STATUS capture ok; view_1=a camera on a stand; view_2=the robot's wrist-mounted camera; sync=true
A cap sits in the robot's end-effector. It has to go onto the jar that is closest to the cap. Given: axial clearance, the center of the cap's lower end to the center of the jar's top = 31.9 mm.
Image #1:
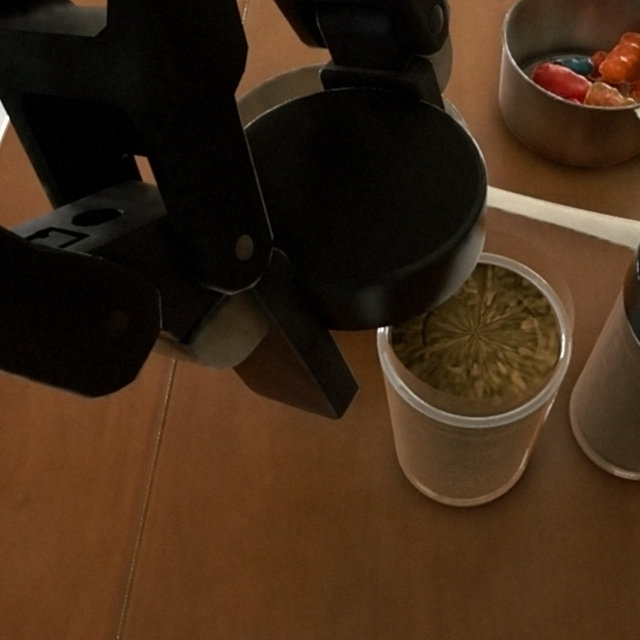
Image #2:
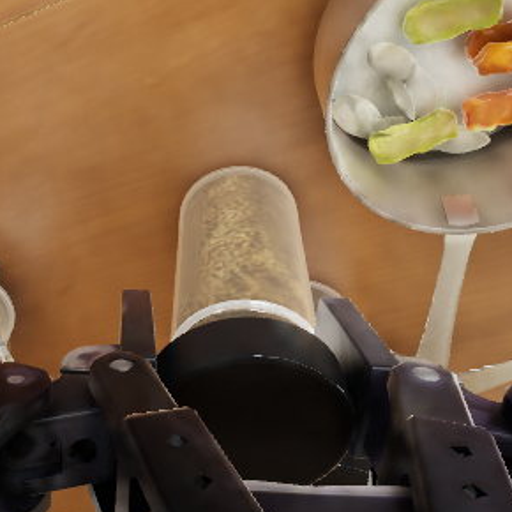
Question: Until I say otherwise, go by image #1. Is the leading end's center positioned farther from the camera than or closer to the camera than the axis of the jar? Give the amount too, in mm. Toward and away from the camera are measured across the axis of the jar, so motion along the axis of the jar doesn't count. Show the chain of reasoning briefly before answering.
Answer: Image #1: leading end at (360, 225), jar at (476, 331)
Image #2: leading end at (241, 392), jar at (244, 362)
Let g be the gap along the axis, d the offset away from image #1's camera, and s the offset to the right in image #1
s ≈ -22.0 mm
In image #1 it looks 16.4 mm out along the axis: 0.45 g + 0.88 d + 0.15 s = 16.4
In image #2 it looks 6.7 mm out along the axis: 0.71 g - 0.21 d + 0.67 s = 6.7
Solving: g = 32.0 mm, d = 6.0 mm
=> 6.0 mm farther
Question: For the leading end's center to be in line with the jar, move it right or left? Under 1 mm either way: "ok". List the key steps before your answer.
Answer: Leading end at (360, 225), jar at (476, 331)
Gap along the axis ≈ 31.9 mm
Pushed straight on, it lands at (375, 310)
Its miss has a component of 100.3 px left
Scale that way ≈ 4.56 px/mm
Offset = 100.3 / 4.56 = 22.0 mm
=> Right
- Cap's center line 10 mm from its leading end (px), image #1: (353, 186)
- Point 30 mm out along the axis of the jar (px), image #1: (484, 256)
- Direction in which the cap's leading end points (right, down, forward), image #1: [-0.05, 0.53, 0.84]
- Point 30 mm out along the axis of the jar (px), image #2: (248, 449)
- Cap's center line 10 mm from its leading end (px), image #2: (246, 426)
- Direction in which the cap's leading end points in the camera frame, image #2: [0.04, -0.56, 0.82]
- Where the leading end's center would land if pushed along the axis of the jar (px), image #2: (238, 301)
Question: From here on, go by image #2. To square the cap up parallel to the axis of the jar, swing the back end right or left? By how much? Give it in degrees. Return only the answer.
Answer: 4 degrees left
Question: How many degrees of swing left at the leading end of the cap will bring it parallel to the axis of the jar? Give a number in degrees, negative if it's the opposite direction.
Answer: -4
